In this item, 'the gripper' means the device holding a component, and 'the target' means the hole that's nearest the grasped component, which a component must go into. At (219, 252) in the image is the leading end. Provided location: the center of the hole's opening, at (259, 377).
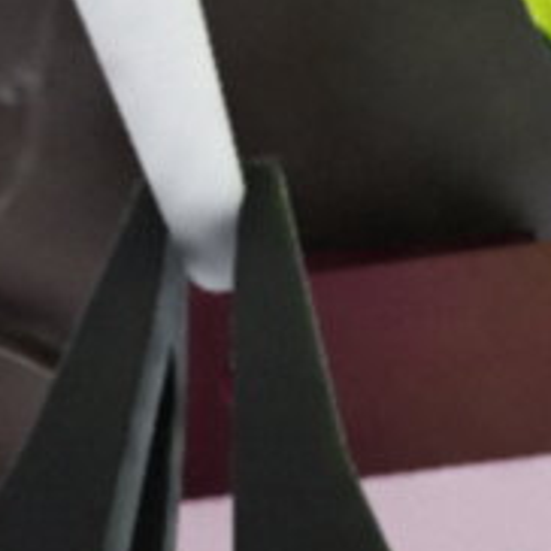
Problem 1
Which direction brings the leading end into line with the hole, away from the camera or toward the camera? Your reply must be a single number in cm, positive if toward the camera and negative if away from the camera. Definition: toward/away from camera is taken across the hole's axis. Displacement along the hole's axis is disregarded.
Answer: 0.04
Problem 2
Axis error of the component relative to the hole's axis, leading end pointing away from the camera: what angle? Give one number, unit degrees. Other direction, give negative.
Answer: 14
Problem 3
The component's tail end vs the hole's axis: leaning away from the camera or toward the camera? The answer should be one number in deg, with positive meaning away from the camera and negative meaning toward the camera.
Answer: -14
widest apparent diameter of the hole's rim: 80 px
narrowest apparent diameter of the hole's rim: 75 px
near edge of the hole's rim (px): (272, 414)
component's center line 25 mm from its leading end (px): (190, 160)
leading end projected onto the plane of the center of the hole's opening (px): (261, 373)
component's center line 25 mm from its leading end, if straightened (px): (168, 102)
